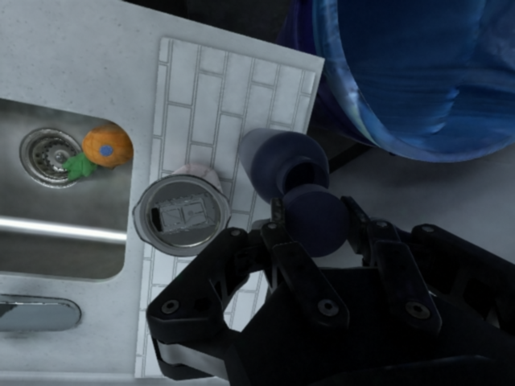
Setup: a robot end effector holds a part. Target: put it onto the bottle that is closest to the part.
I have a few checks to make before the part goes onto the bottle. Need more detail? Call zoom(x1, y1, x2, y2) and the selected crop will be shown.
zoom(220, 110, 390, 280)
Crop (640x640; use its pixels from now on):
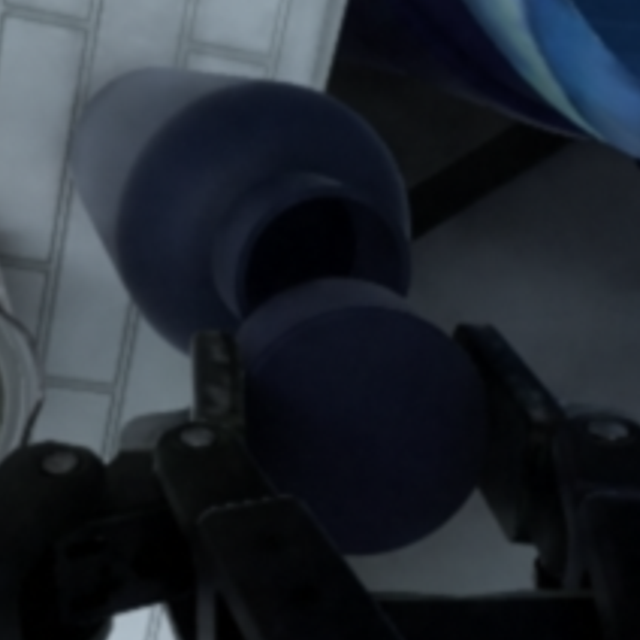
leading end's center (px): [331, 387]
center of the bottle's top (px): [324, 277]
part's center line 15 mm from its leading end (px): [346, 412]
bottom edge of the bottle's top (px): [319, 365]
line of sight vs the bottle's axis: 23°
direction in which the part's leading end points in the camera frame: [0.03, -0.21, 0.98]
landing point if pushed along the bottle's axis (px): [307, 362]
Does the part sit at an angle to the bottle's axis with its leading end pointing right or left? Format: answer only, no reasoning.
right
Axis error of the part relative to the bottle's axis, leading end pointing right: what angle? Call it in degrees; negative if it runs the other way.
10
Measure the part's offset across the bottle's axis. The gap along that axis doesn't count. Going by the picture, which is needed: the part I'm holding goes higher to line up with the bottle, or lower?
higher
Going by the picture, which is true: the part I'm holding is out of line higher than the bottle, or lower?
lower
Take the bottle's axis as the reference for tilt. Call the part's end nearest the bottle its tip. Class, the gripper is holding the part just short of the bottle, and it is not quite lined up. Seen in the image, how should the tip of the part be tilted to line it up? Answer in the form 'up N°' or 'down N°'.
up 3°
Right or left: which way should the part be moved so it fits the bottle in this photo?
right
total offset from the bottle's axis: 17.8 mm
